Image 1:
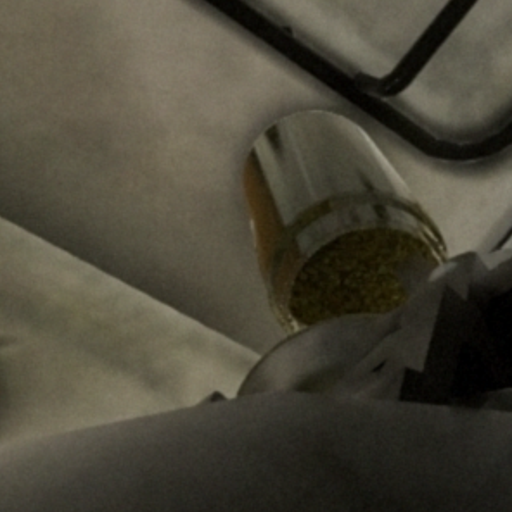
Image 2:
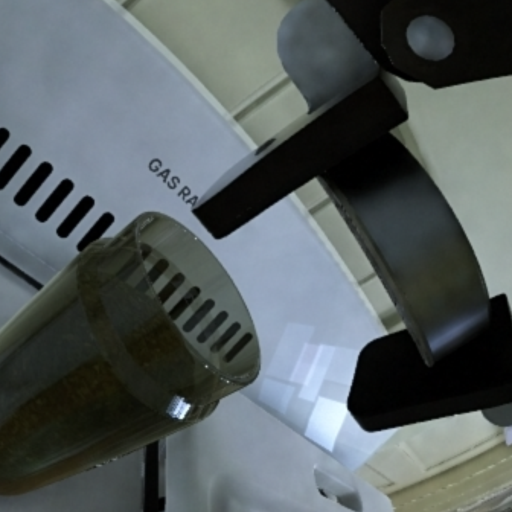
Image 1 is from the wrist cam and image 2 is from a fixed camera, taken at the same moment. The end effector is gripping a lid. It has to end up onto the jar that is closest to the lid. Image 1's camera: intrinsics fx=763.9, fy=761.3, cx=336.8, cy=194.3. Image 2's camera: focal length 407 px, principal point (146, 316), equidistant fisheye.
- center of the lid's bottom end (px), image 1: (352, 416)
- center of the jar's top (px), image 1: (370, 302)
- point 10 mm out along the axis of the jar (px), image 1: (380, 325)
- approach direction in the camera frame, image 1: [-0.18, -0.36, 0.92]
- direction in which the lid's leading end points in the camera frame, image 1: [-0.18, -0.37, 0.91]
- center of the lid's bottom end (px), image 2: (369, 258)
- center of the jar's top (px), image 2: (205, 292)
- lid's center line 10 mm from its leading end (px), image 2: (412, 231)
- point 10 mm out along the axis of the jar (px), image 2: (245, 265)
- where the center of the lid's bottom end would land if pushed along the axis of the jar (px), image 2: (240, 336)
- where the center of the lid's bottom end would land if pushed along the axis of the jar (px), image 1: (325, 331)
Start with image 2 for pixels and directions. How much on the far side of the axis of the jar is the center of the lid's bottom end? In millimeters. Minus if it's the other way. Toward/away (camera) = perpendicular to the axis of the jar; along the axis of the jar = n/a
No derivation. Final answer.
+4
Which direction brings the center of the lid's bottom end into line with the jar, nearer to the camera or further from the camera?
nearer
